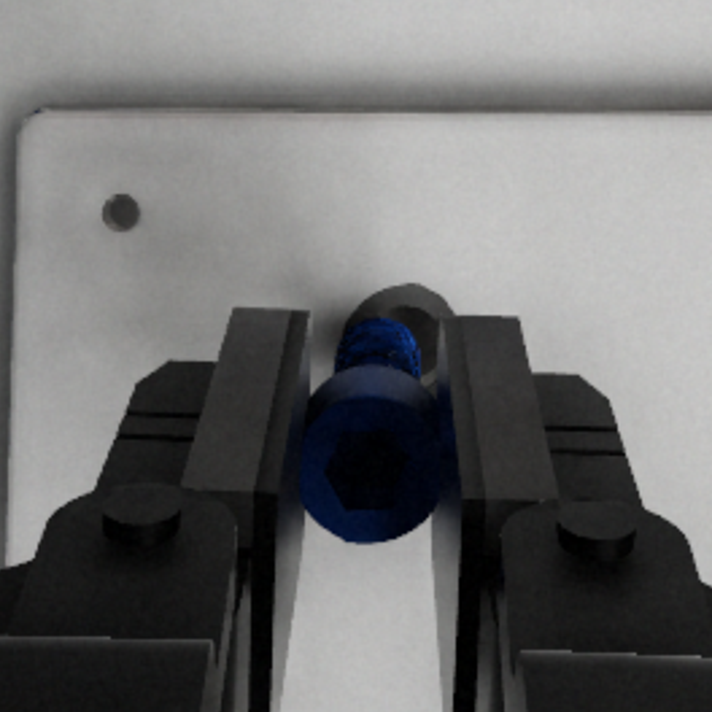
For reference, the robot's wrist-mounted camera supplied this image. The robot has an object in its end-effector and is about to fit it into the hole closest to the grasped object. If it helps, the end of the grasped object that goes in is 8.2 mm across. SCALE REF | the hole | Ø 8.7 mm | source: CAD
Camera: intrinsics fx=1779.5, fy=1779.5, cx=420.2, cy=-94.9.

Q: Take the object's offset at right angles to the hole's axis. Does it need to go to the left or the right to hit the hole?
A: right
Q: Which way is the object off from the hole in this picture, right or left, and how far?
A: Left, 2.5 mm
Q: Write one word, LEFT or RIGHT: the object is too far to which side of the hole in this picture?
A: LEFT
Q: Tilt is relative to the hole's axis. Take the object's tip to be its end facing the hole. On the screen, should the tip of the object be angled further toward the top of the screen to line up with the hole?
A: No
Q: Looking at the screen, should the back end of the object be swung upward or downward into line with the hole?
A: upward
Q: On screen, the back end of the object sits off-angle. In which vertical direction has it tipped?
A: Down
